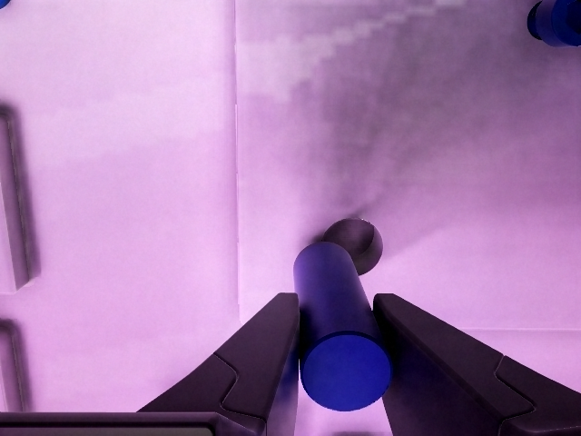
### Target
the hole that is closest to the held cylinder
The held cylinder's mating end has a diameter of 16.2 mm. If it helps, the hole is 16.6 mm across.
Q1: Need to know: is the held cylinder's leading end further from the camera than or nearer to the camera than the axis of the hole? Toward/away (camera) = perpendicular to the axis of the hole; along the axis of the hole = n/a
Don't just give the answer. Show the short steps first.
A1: Leading end at [323, 269], hole at [351, 247]
Gap along the axis ≈ 4.0 mm
Pushed straight in, it lands at [322, 264]
Its miss has a component of 7.8 px further from the camera
Scale that way ≈ 3.44 px/mm
Offset = 7.8 / 3.44 = 2.3 mm
Answer: Further
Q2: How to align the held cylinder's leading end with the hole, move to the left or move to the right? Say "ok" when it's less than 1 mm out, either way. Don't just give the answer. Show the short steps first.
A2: Leading end at [323, 269], hole at [351, 247]
Gap along the axis ≈ 4.0 mm
Pushed straight in, it lands at [322, 264]
Its miss has a component of 32.8 px to the left
Scale that way ≈ 3.68 px/mm
Offset = 32.8 / 3.68 = 8.9 mm
Answer: Right
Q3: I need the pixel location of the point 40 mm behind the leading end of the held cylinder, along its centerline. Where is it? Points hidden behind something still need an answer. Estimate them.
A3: [338, 347]
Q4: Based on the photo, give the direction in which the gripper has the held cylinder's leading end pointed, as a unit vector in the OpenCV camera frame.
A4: [-0.01, -0.27, 0.96]
